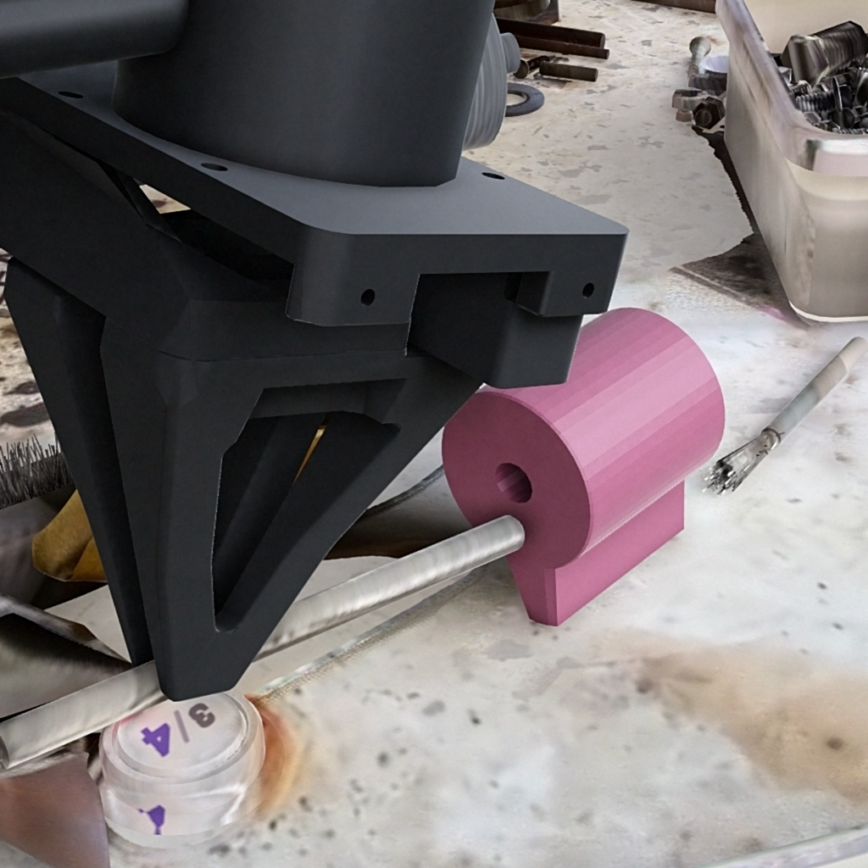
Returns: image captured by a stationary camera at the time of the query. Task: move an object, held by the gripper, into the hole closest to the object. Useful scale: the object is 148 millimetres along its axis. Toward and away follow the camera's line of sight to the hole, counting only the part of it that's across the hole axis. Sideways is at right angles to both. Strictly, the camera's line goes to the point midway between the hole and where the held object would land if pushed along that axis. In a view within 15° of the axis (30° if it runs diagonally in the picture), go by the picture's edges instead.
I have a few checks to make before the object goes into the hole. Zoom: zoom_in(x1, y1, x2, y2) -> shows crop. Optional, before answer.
zoom_in(380, 400, 590, 610)
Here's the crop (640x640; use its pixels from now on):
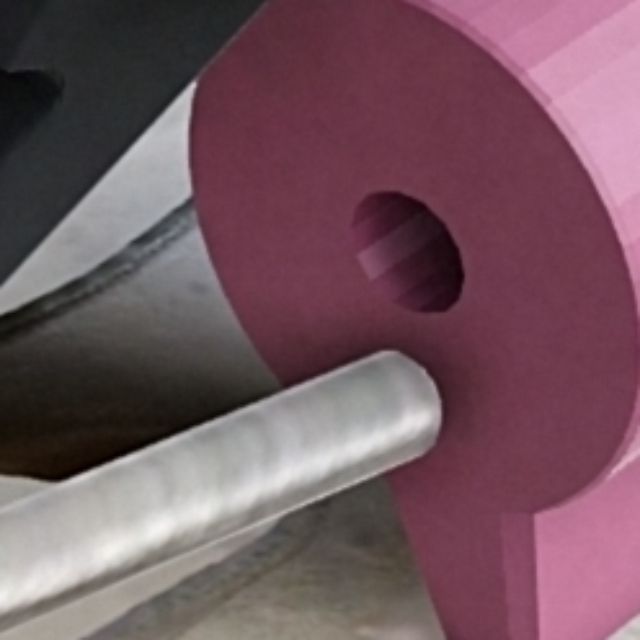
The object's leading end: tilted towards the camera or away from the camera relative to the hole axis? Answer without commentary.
towards
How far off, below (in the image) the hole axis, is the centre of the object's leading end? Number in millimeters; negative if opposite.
8.5
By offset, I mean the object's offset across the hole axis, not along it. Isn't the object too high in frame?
No
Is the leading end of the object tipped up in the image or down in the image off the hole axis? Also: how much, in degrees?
down, 10.5°
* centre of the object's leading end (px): (416, 397)
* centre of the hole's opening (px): (407, 252)
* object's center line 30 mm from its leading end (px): (73, 534)
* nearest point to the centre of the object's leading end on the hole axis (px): (374, 274)
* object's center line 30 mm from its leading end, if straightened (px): (123, 602)
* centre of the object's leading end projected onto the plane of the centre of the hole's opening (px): (448, 374)
